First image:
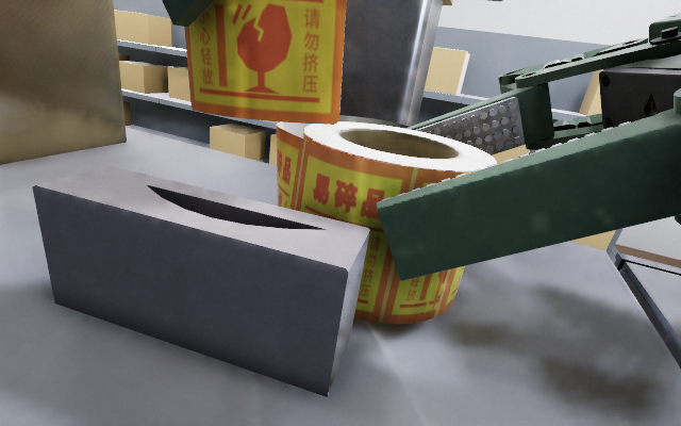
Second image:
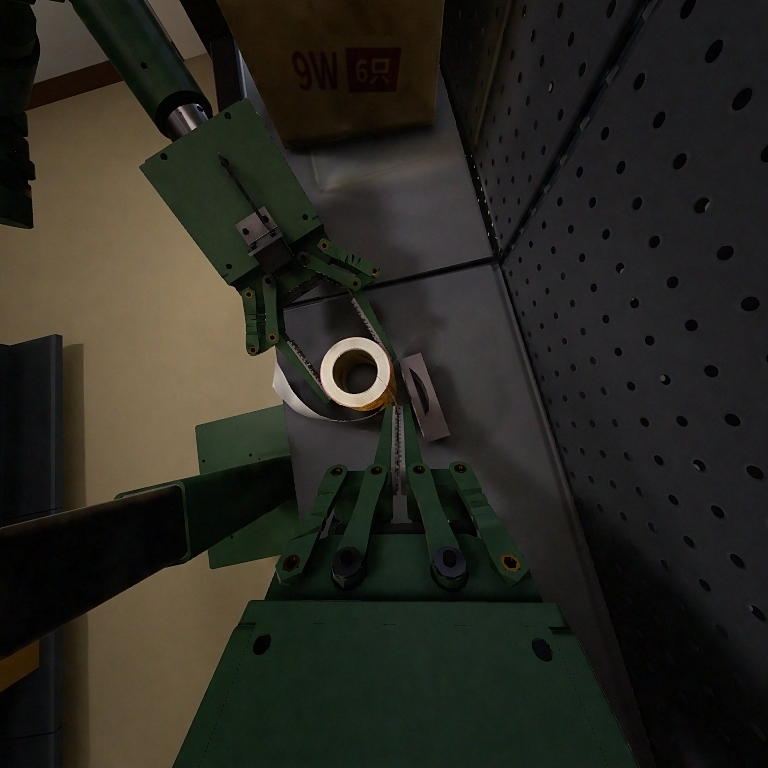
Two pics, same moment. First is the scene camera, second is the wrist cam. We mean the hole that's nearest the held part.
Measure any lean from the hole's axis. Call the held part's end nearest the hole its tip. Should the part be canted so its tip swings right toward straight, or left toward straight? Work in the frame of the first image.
Left

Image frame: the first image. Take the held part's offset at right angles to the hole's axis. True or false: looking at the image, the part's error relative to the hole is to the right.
True

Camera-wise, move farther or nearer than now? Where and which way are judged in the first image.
Nearer

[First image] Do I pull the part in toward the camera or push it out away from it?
Pull it in toward the camera, 29.4 mm.

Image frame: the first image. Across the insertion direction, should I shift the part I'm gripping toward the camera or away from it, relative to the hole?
I should shift it toward the camera.

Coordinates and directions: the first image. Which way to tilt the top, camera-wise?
Toward the camera.

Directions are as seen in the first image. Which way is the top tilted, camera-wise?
Away from the camera.
